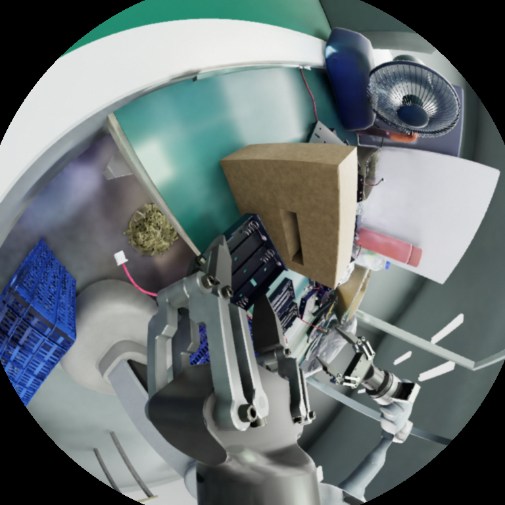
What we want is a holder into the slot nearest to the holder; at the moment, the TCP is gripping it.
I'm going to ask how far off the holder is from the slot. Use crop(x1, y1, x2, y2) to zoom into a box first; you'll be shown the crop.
crop(190, 160, 330, 300)
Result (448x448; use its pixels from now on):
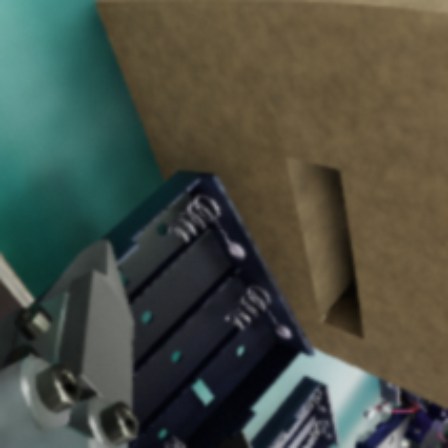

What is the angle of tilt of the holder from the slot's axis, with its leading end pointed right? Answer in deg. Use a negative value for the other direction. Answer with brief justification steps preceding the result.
Leading end at (254, 265)
30 mm back along its center line: (175, 346)
If it were straight, that would be at (179, 345)
The difference has a component of 2.0 px left
At about 4.11 px/mm, that's 2.0 / 4.11 = 0.5 mm
Its back end leans asin(0.5 / 30) = 1° that way, so its leading end points right
Answer: 1

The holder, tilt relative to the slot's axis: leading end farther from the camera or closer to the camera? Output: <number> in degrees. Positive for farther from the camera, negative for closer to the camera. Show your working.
If it were straight, the holder would be seen about 61° from end-on
It's seen about 67° from end-on
Its back end leans 67 - 61 = 6° farther from the camera, so its leading end points closer to the camera
Answer: -6

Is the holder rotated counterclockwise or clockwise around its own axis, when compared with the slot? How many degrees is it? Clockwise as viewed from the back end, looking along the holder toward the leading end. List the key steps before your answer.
Across its leading end, its midline runs from (198, 169) to (298, 344)
Matched to the slot, that would run from (218, 173) to (281, 336)
So it's rolled about 13° counterclockwise
Answer: Counterclockwise, 13°
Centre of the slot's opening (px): (329, 256)
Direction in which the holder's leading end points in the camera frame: [0.67, -0.68, 0.30]

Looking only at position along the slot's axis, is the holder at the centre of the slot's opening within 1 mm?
No
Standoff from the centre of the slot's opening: 18.9 mm
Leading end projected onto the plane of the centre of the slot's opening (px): (295, 222)
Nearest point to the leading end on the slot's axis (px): (290, 301)
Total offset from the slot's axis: 13.4 mm
